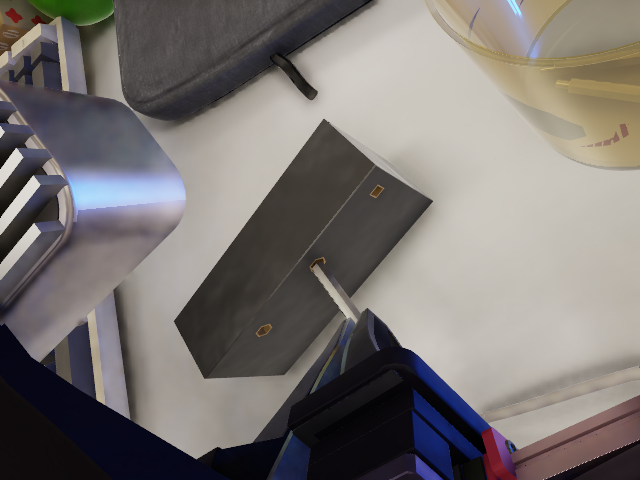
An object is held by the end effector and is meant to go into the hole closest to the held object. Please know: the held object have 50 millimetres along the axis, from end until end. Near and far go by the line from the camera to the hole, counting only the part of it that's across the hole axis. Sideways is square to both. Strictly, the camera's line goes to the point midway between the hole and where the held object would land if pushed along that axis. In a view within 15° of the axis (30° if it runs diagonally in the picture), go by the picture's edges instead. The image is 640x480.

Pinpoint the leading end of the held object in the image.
(317,266)
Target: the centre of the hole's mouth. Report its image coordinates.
(317,264)
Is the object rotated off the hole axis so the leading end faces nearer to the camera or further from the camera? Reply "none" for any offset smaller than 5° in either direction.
none
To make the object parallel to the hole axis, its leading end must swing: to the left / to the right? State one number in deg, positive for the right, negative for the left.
-3
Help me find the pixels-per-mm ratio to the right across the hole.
2.6
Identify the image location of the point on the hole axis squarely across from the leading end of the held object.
(321,269)
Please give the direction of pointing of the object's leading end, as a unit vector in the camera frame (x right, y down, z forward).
[-0.51, -0.67, 0.54]
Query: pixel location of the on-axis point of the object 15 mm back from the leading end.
(339,296)
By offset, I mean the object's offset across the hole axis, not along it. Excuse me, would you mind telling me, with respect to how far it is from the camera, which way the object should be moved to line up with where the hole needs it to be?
Farther from the camera
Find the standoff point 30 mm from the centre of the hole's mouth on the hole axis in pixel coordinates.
(365,321)
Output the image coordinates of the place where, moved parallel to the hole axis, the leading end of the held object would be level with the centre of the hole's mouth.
(314,262)
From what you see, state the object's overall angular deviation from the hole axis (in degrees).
3
